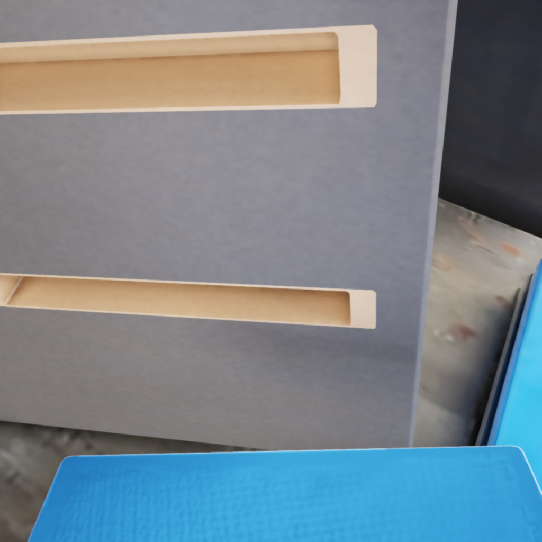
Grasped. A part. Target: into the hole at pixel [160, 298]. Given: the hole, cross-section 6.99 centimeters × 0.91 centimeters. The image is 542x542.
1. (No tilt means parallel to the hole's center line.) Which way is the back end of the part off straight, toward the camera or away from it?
Toward the camera, by 14°.
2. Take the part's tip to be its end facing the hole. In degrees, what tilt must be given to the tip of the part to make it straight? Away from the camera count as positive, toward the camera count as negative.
-14°
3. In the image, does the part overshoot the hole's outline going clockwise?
Yes.
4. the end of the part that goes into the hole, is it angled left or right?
left
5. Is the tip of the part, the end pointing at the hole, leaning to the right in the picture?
No
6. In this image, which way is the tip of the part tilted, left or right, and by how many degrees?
Left, 5 degrees
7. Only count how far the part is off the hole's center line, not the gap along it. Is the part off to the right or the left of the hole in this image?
The right
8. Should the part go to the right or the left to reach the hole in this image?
The left
